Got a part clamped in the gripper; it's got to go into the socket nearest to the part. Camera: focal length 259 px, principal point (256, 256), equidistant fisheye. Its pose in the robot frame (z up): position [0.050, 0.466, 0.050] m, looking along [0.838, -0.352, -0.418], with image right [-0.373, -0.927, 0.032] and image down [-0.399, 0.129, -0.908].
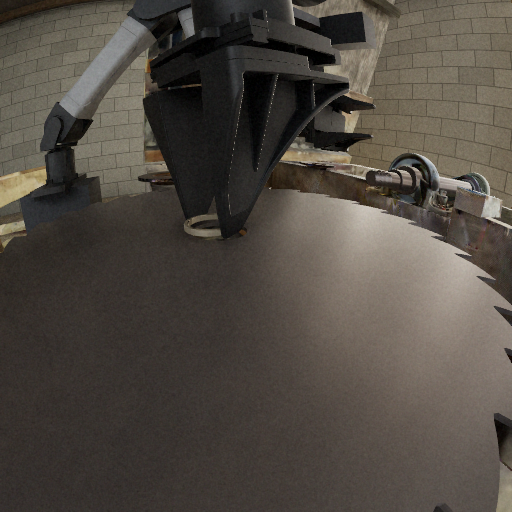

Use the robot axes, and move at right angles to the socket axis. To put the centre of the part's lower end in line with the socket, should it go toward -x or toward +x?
-x

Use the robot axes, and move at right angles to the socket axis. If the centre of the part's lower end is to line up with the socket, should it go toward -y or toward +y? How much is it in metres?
-y, 0.0034 m

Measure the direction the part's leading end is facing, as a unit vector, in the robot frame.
[0.01, -0.03, -1.00]

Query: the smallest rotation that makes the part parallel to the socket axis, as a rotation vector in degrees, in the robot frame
[2, 0, 0]

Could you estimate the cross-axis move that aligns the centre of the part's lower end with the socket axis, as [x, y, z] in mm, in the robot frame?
[-2.7, -3.4, 0.0]
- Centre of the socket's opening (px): (219, 230)
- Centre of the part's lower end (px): (211, 226)
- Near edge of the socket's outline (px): (219, 240)
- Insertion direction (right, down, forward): [-0.03, 0.91, 0.42]
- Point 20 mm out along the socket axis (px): (218, 194)
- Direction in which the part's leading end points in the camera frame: [-0.01, 0.90, 0.43]
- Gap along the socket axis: 0.0017 m
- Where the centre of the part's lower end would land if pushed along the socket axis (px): (212, 229)
